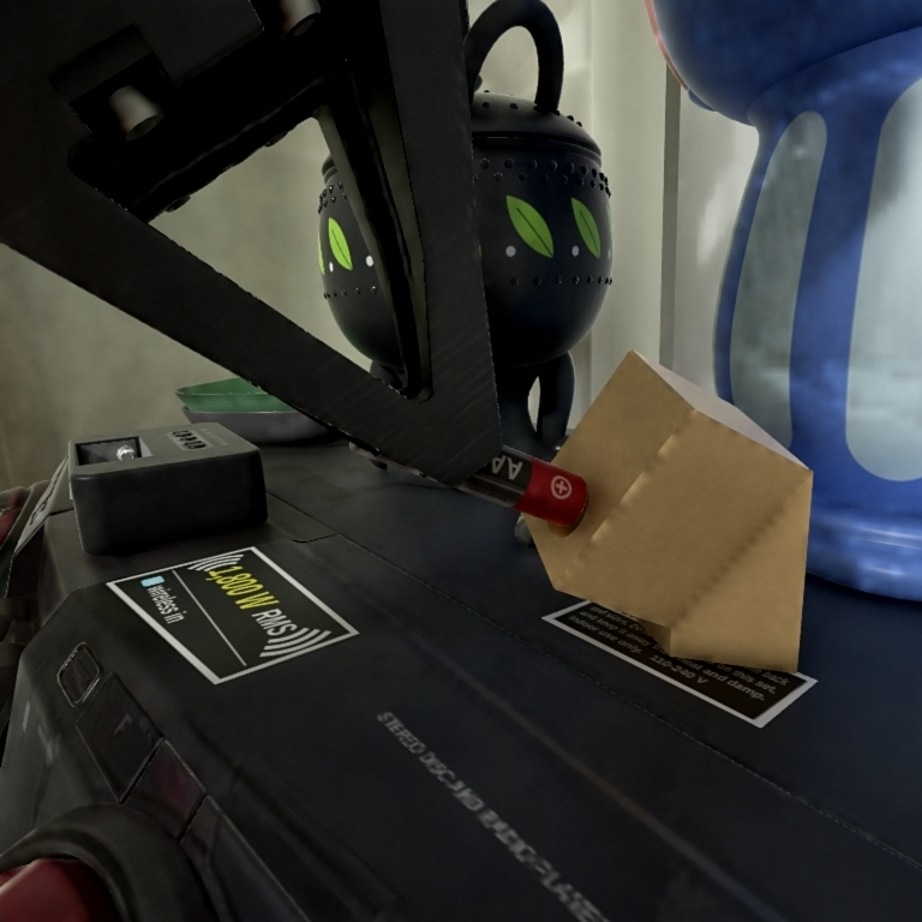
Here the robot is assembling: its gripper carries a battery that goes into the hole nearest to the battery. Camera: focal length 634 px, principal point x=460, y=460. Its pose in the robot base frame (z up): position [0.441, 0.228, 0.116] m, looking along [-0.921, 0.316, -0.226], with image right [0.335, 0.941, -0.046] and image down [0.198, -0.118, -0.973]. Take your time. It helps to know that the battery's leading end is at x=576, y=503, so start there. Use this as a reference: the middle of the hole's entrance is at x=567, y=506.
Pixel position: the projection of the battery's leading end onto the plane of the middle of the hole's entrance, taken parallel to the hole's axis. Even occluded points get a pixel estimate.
x=579, y=504
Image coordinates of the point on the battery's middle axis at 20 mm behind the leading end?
x=487, y=469
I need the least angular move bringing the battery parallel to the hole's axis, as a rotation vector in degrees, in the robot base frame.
[-1, 0, 1]
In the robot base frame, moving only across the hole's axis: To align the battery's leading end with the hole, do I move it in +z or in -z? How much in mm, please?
-z, 1.3 mm
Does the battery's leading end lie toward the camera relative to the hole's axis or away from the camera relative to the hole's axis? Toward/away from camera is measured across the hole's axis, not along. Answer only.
Toward
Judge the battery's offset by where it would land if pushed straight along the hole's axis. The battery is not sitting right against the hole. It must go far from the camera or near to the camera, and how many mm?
Far from the camera, by 3.5 mm.
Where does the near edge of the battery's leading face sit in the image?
x=590, y=508
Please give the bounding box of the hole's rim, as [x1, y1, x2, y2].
[547, 476, 588, 537]
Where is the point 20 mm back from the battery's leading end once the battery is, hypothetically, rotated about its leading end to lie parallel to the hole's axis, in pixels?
x=488, y=467
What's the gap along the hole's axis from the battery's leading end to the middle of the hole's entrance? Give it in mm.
0.6 mm
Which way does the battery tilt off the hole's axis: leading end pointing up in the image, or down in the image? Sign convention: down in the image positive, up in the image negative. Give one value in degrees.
-1
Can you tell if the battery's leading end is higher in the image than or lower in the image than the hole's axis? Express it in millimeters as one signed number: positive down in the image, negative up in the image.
-1.3
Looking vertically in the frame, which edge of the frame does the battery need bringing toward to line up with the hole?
The bottom edge
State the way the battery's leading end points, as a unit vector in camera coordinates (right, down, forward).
[0.87, 0.33, 0.37]
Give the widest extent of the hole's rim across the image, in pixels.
65 px
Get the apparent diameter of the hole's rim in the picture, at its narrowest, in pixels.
36 px
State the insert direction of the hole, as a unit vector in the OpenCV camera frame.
[0.85, 0.35, 0.39]
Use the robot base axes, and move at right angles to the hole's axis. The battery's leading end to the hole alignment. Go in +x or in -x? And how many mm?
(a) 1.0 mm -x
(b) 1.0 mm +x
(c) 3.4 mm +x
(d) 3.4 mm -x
d
